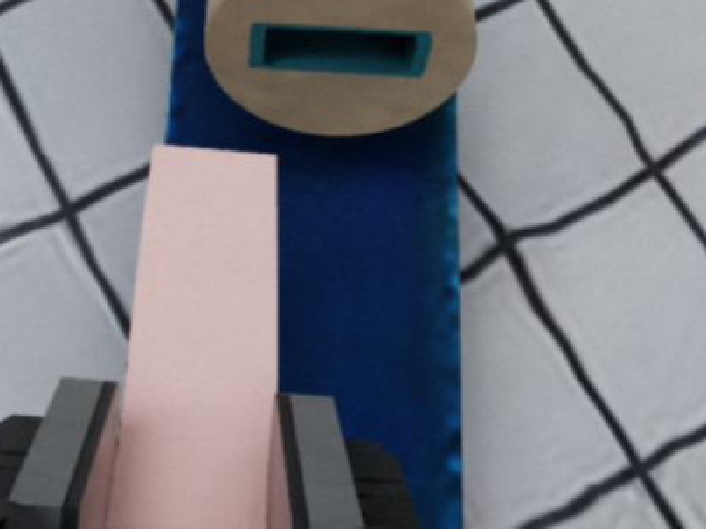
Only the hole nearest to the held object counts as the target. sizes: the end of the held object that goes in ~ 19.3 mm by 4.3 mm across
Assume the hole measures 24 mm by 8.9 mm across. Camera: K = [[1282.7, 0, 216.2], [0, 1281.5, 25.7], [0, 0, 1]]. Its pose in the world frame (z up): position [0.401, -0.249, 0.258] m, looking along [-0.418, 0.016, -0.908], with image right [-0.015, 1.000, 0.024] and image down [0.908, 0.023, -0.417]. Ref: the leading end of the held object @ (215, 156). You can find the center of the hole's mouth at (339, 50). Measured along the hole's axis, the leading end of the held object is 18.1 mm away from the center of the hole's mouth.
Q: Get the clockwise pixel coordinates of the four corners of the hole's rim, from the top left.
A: (265, 26), (418, 35), (411, 73), (262, 64)

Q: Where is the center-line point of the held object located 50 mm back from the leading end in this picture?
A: (192, 456)

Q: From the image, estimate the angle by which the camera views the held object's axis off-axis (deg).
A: 48 deg

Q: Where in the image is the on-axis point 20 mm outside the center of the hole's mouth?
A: (341, 148)

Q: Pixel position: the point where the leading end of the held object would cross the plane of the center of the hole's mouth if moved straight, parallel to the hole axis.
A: (221, 69)

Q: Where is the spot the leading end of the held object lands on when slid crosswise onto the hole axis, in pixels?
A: (341, 138)

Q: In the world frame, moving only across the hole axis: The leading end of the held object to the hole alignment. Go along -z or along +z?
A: +z

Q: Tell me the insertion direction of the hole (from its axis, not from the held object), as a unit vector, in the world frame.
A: [-0.94, 0.05, -0.34]

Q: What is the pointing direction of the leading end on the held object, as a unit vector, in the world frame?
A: [-0.92, 0.05, -0.40]

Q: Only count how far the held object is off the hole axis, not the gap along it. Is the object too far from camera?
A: Yes

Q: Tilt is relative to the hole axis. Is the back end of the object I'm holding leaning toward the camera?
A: Yes.

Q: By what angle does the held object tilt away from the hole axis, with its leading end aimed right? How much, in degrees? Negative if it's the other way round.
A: 0
